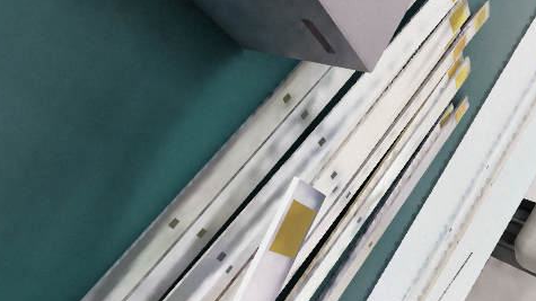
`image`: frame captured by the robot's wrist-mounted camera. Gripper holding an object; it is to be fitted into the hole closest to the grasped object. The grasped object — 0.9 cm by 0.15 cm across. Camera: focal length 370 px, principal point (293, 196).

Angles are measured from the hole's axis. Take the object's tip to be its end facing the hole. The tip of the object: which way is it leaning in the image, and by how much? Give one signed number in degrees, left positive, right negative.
3°
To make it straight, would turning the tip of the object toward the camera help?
Yes
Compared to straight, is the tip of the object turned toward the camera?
No
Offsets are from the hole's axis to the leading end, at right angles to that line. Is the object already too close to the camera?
Yes
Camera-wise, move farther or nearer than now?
Farther
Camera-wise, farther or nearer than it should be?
Nearer
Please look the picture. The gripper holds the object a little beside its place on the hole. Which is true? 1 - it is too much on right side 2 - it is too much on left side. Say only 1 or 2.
1
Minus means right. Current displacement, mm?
-12 mm
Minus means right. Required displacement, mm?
12 mm
